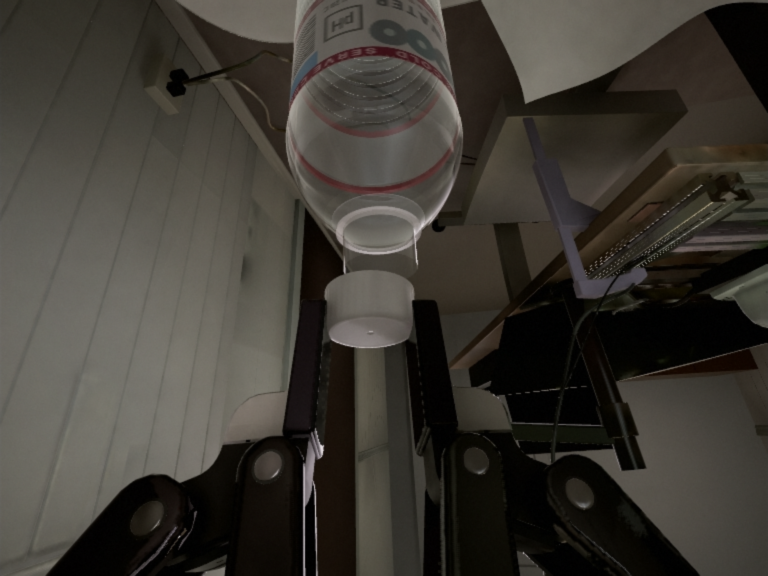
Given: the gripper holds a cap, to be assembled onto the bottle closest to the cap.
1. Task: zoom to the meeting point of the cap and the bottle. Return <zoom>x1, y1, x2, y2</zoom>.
<zoom>250, 180, 440, 370</zoom>
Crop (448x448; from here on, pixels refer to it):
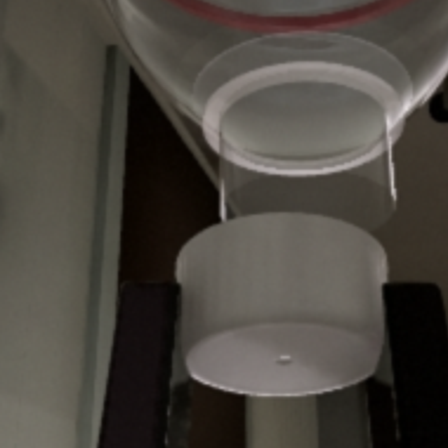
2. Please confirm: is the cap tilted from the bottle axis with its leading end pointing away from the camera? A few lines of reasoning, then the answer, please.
Leading end at (282, 269)
10 mm back along its center line: (283, 339)
If it were straight, that would be at (284, 343)
The difference has a component of 3.0 px toward the camera
At about 2.21 px/mm, that's 3.0 / 2.21 = 1.4 mm
Its rear end leans asin(1.4 / 10) = 8° that way, so its leading end points away from the camera
Answer: Yes
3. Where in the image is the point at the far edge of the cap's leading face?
(285, 315)
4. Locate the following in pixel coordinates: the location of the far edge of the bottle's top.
(304, 178)
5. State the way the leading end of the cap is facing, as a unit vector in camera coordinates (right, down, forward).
[-0.04, -0.87, 0.50]
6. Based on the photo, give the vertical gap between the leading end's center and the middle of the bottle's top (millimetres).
21.2 mm
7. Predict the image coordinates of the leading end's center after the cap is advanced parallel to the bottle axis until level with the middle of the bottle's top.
(278, 130)
